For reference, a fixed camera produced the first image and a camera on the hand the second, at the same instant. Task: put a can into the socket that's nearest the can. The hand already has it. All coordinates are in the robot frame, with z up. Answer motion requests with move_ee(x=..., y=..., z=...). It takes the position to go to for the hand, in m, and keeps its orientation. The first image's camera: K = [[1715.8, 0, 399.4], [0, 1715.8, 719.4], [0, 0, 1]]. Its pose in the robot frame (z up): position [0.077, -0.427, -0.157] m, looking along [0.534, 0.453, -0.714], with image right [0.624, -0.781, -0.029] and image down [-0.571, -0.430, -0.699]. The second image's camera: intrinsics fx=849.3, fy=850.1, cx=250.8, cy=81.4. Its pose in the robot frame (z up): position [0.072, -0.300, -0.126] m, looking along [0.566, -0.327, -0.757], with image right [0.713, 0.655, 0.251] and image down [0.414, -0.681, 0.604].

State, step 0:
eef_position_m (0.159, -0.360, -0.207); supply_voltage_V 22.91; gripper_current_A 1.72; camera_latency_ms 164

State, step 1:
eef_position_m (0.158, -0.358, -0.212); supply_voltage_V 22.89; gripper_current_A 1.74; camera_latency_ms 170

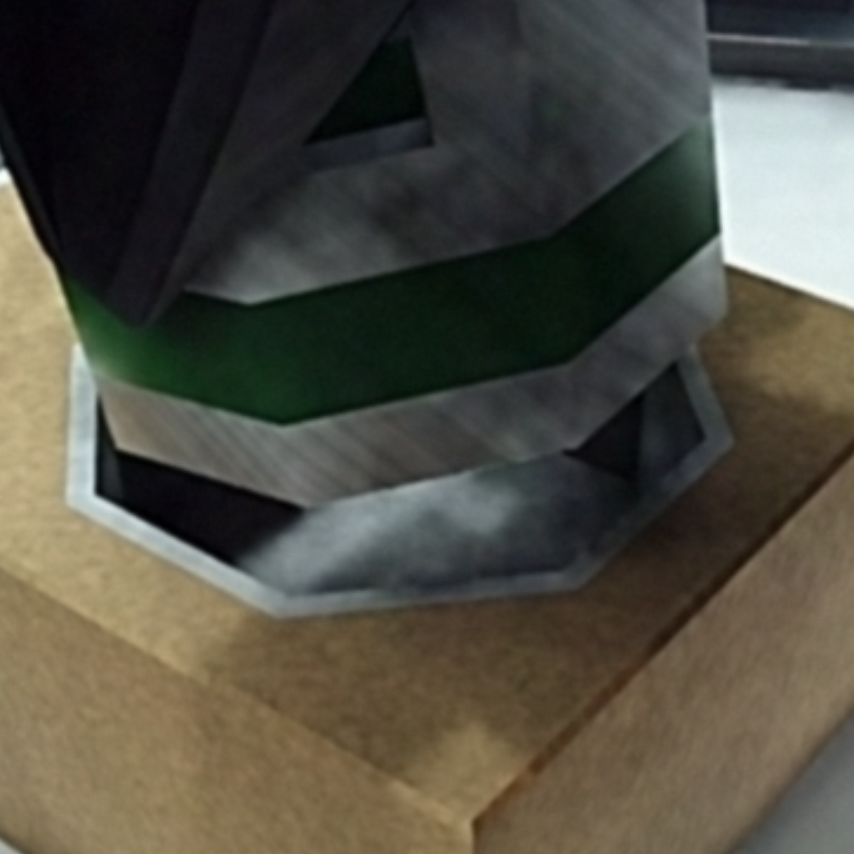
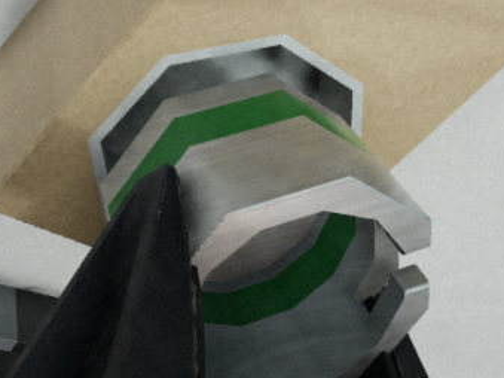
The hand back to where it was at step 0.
move_ee(x=0.159, y=-0.360, z=-0.207)
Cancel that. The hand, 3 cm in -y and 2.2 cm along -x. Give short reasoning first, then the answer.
Now at (0.158, -0.358, -0.212)
Move by (-0.022, -0.030, 0.000)
x: 0.158 - 0.022 = 0.136
y: -0.358 - 0.030 = -0.388
z: -0.212 + 0.000 = -0.212
Answer: move_ee(x=0.136, y=-0.388, z=-0.212)
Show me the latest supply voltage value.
22.89 V
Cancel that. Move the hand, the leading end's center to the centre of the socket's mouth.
move_ee(x=0.159, y=-0.355, z=-0.219)
